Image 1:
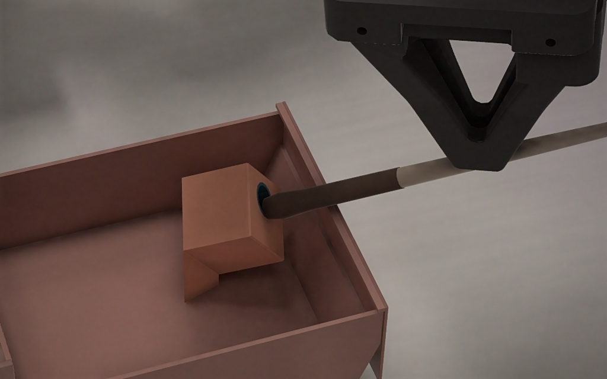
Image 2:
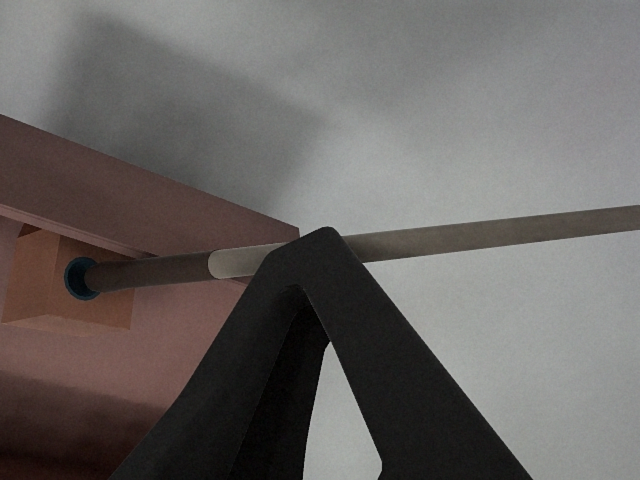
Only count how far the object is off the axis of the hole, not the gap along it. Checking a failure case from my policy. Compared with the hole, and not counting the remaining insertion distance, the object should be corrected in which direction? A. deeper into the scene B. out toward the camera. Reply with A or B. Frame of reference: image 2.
B
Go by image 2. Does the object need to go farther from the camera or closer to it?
Closer to the camera, by 3 mm.
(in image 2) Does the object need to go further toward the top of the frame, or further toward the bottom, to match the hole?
Further toward the top
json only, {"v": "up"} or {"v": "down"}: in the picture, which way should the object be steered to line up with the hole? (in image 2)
{"v": "up"}
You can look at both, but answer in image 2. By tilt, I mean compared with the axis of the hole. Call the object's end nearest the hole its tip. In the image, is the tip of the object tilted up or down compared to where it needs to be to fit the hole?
up
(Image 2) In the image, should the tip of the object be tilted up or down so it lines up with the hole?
down
